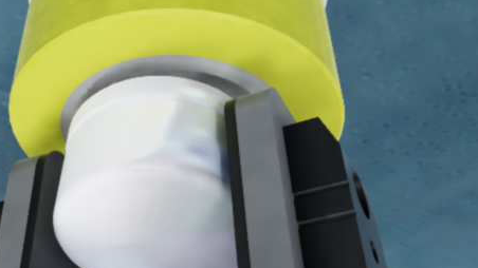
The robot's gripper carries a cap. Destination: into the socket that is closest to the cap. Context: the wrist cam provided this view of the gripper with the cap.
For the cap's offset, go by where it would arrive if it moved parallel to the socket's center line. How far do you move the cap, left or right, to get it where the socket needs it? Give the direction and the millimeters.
1.7 mm right
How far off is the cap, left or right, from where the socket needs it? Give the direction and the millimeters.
1.7 mm left
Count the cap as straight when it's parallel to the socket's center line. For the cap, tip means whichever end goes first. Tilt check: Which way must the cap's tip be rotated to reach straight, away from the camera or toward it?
The tip must be rotated 6° toward the camera.
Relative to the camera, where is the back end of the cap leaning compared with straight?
Toward the camera
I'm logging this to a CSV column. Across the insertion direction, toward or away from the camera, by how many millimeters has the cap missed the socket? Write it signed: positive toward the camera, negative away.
4.4
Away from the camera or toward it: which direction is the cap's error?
Toward the camera.
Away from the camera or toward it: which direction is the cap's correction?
Away from the camera.
